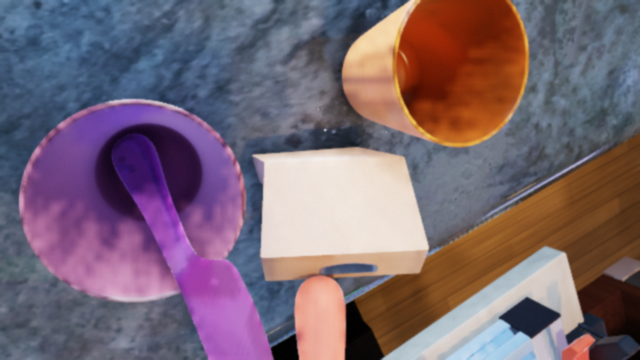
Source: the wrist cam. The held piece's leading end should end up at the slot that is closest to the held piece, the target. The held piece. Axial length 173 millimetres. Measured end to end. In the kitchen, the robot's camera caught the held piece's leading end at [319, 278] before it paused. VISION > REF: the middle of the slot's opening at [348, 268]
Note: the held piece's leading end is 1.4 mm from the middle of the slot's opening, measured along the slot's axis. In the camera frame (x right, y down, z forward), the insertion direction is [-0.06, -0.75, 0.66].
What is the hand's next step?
Swing the held piece's back end 3 degrees to the far side, pivoting on its leading end. Move the held piece 13.8 mm right and 4.4 mm to the near side. Then slide it straight in.
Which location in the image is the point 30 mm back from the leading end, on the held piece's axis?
[322, 342]
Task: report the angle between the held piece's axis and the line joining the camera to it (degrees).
59 degrees
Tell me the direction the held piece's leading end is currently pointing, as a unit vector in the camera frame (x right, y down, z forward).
[-0.04, -0.71, 0.70]
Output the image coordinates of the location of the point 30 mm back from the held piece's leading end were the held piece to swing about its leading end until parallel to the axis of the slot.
[323, 343]
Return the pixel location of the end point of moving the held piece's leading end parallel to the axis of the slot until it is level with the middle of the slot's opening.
[319, 275]
